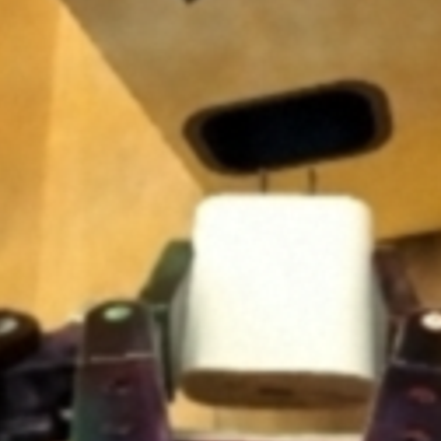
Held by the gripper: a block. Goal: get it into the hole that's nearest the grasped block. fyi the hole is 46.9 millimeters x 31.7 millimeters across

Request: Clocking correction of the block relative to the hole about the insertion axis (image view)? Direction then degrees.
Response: CCW 10 deg
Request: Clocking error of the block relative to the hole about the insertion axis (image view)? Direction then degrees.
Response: CW 10 deg
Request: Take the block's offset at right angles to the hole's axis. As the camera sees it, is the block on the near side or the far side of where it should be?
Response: the near side
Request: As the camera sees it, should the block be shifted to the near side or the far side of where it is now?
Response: the far side
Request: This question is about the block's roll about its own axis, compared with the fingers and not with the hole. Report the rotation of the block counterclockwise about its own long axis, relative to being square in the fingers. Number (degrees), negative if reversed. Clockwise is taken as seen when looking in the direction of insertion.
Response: 3
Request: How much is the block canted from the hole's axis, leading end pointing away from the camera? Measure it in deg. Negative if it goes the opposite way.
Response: 6
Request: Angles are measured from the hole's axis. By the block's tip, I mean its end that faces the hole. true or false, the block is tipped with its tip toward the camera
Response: false
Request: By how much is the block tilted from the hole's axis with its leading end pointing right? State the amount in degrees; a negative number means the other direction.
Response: 7
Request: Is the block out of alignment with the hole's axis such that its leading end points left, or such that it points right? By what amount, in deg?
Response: 7° right
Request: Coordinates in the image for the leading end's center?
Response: [287, 172]
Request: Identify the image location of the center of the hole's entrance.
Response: [289, 133]
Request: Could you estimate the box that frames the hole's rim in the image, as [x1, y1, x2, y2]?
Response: [200, 90, 375, 169]
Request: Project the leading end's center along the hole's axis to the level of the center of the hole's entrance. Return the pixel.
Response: [283, 120]
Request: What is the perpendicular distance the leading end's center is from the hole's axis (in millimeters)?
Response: 6.6
